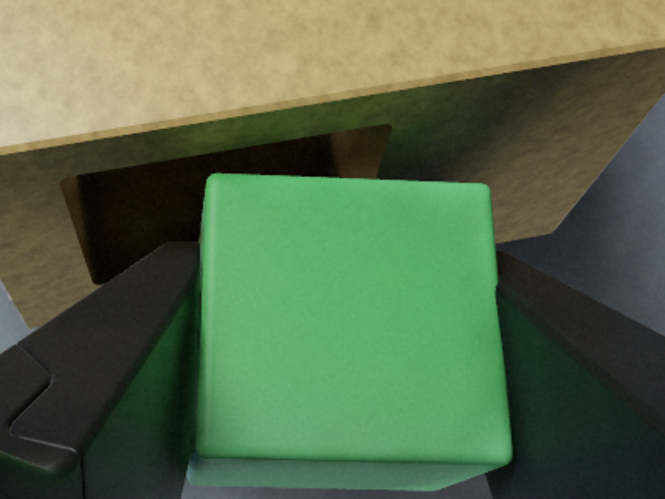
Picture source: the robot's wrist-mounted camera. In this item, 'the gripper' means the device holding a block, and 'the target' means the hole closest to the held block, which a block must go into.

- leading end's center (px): [331, 211]
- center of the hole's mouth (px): [227, 213]
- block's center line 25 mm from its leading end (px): [334, 434]
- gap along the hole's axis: 3.0 mm
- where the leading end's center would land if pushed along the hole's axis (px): [325, 187]
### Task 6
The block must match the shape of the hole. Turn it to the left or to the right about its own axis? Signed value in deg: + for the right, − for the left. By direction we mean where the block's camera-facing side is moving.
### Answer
-3
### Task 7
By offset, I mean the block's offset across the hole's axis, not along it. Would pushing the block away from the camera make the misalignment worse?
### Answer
No
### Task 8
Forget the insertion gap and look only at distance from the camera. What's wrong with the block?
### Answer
Too close to the camera.
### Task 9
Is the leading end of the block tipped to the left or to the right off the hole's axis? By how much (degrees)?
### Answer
right, 13°
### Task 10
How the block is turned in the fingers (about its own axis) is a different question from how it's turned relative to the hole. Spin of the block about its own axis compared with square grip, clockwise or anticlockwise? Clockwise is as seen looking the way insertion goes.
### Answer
clockwise
